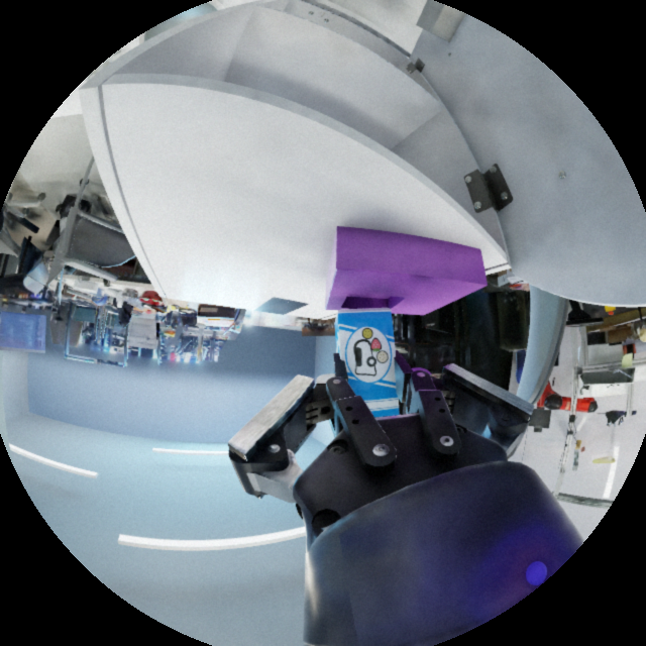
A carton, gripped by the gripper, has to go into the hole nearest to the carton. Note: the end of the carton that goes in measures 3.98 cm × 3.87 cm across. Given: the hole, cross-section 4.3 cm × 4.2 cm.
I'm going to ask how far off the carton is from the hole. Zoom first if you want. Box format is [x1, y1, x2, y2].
[280, 290, 440, 450]
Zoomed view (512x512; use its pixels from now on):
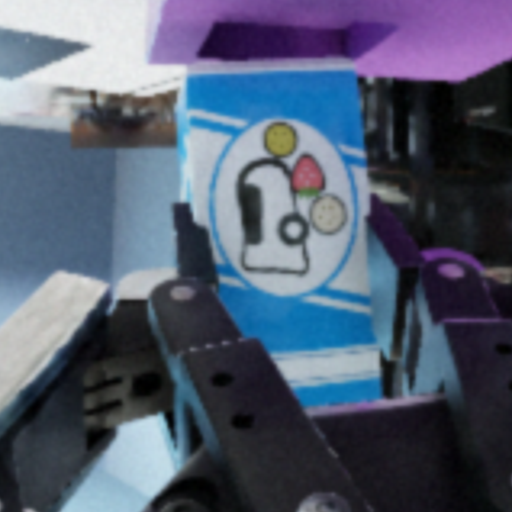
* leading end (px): (258, 79)
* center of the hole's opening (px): (292, 42)
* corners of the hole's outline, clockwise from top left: (220, 10), (407, 24), (346, 67), (194, 58)
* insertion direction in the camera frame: [0.04, -0.98, 0.17]
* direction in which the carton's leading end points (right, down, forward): [-0.05, -0.98, 0.20]
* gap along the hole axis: 8.6 mm
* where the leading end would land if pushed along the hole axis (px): (258, 44)
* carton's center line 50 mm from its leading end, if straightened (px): (253, 288)

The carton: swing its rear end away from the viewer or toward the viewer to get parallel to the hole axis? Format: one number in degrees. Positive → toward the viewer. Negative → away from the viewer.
-0.9

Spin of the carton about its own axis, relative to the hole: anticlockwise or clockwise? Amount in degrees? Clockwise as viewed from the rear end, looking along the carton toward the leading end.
anticlockwise, 2.3°

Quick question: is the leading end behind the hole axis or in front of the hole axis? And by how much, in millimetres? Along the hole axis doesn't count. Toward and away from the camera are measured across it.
Can't tell exactly from this view: somewhere between 1.0 mm in front and 12.0 mm behind. A closer look or another angle would help.
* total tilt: 5.5°
